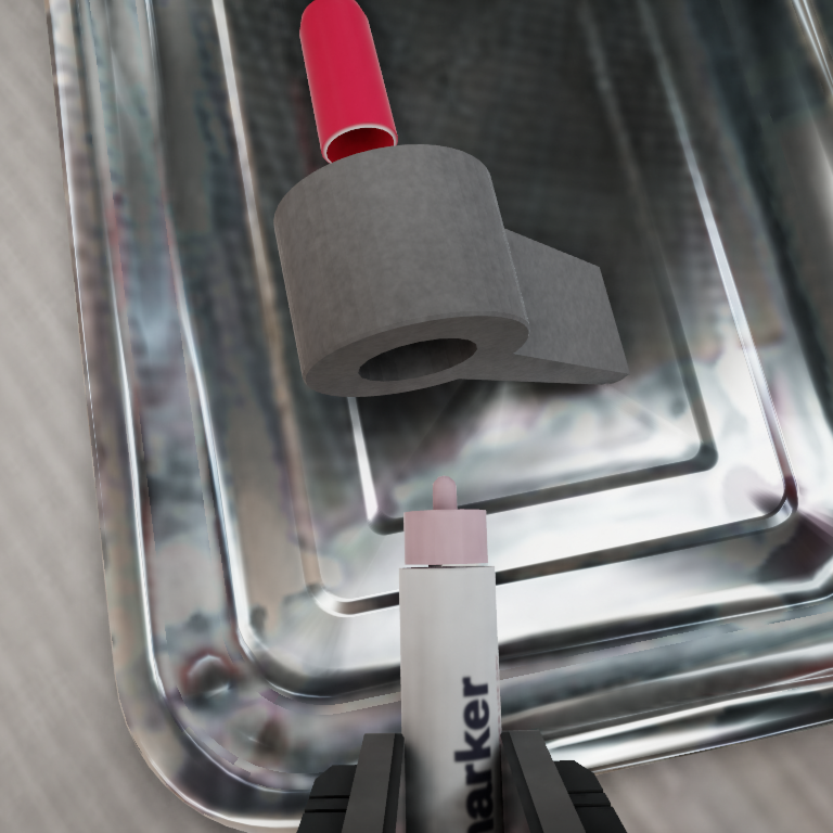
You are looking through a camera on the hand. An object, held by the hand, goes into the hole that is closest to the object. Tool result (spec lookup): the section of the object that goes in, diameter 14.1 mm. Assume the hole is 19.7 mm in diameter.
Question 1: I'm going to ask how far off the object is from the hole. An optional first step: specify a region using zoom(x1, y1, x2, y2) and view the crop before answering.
zoom(210, 180, 720, 690)
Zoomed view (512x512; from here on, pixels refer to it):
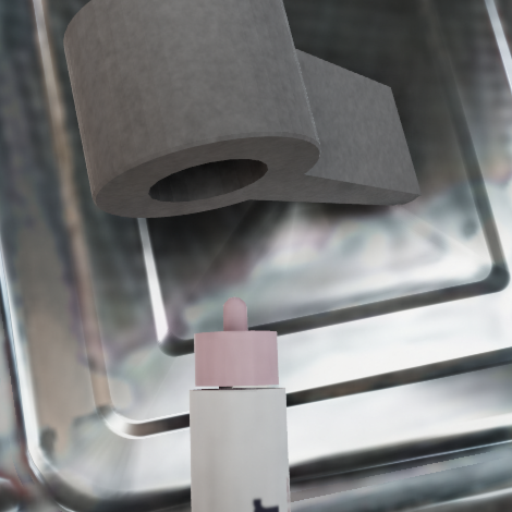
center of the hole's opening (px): (208, 181)
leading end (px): (234, 296)
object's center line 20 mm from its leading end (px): (237, 415)
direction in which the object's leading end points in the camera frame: [-0.02, -0.98, 0.18]
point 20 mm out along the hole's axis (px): (235, 301)
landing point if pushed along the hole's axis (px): (212, 200)
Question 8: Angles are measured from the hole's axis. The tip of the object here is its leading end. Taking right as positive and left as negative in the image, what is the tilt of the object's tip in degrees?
10.9°
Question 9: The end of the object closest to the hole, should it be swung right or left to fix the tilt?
It should be swung left.
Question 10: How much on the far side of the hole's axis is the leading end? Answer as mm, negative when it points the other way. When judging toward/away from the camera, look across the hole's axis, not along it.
12.0
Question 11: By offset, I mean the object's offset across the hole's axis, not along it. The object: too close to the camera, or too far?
Too far
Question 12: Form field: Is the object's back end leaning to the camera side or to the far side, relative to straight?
The back end leans 1.6° to the far side.
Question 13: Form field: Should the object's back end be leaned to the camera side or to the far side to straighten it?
The back end should be leaned 1.6° to the camera side.
